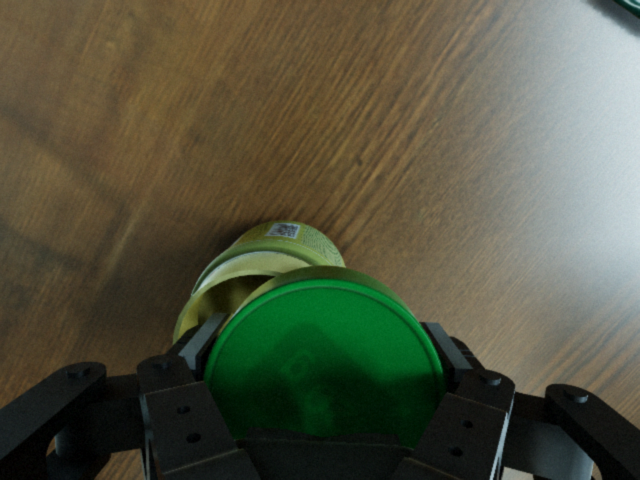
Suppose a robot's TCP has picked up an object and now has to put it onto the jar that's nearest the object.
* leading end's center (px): (323,369)
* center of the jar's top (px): (260,354)
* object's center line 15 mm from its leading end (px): (323,388)
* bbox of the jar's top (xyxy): [172, 270, 348, 428]
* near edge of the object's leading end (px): (342,266)
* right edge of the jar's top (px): (348,369)
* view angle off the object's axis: 21°
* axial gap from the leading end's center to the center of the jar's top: 7.3 mm
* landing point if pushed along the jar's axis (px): (324,357)
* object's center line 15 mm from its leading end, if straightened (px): (322,397)

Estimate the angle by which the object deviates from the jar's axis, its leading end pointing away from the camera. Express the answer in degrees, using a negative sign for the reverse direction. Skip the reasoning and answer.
+10

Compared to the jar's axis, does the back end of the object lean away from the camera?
no

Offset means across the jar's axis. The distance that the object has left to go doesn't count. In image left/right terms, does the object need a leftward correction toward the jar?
Yes

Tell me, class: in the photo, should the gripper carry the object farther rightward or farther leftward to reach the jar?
It should carry it farther leftward.
